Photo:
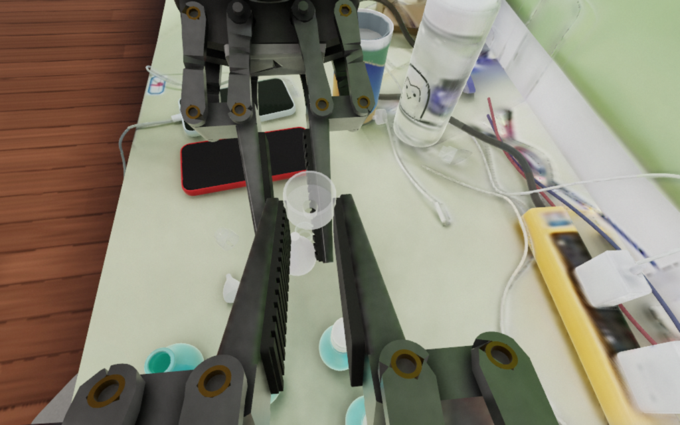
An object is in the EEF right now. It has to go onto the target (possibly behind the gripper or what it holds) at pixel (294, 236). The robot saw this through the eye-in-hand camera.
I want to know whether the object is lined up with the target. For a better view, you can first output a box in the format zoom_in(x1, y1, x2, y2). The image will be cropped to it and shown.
zoom_in(260, 170, 360, 270)
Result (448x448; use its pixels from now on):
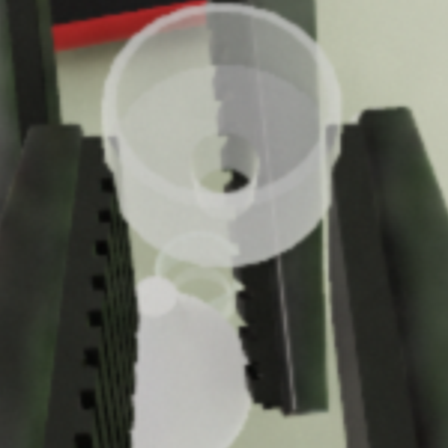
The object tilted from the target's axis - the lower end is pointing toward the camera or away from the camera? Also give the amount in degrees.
away, 4.7°
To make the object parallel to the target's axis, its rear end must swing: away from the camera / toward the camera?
away
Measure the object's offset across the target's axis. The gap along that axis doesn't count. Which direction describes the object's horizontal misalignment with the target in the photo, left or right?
Right
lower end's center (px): [224, 193]
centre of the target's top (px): [155, 296]
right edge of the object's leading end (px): [254, 190]
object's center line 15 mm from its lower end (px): [222, 112]
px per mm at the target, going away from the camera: 8.6
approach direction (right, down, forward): [-0.06, 0.52, 0.85]
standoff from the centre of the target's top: 20.9 mm
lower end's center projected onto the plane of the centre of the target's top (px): [228, 297]
